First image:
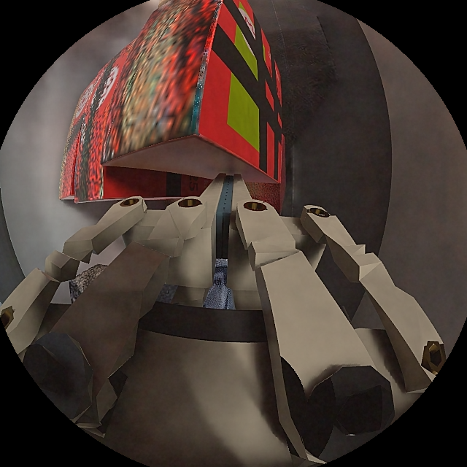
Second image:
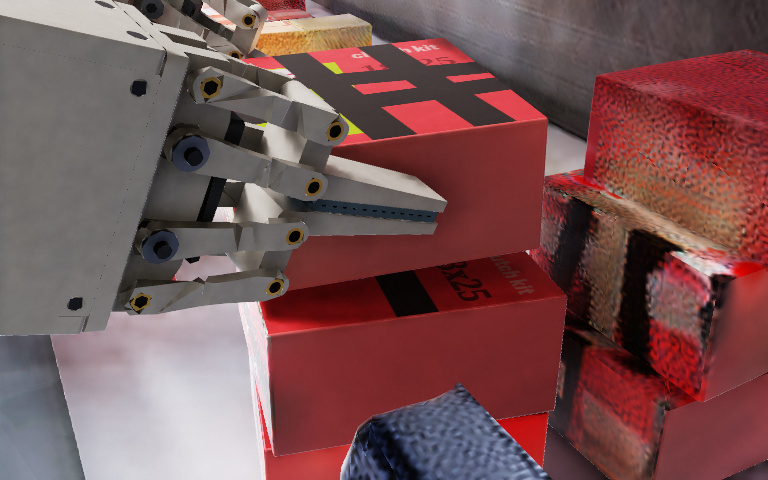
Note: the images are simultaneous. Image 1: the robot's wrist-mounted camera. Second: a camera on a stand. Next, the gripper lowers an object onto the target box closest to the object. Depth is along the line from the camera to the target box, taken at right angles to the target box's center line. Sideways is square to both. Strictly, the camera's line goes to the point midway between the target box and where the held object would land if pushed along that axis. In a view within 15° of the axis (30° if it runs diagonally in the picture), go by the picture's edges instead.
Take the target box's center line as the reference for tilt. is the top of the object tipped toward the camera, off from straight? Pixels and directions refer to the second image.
yes
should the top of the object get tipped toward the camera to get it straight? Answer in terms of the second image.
no
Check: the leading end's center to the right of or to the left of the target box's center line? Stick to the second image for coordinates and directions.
Left
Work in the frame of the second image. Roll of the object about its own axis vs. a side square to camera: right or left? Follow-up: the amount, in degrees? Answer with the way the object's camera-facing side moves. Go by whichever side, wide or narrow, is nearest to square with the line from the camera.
13° right
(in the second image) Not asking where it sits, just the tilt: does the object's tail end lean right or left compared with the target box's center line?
Left
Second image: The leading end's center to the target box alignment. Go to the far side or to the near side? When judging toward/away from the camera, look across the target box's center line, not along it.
Near side
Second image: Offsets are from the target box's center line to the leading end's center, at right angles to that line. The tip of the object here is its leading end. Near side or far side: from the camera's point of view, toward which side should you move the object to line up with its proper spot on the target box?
Near side
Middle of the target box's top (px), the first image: (179, 124)
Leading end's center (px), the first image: (190, 100)
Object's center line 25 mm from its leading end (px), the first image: (220, 91)
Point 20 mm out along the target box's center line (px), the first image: (201, 118)
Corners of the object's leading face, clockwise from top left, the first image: (152, 11), (229, 82), (222, 181), (99, 165)
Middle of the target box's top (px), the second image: (383, 248)
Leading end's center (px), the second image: (360, 209)
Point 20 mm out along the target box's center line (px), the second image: (384, 205)
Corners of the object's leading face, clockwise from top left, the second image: (211, 176), (444, 144), (540, 249), (244, 299)
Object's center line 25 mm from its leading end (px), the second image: (358, 157)
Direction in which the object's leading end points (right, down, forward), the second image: [0.03, 0.88, 0.48]
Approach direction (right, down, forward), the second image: [-0.01, 0.90, 0.44]
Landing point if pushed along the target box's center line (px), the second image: (360, 234)
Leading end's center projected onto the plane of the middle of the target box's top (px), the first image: (177, 104)
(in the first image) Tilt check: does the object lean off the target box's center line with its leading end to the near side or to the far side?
Far side
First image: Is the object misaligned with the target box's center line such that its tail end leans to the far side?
No
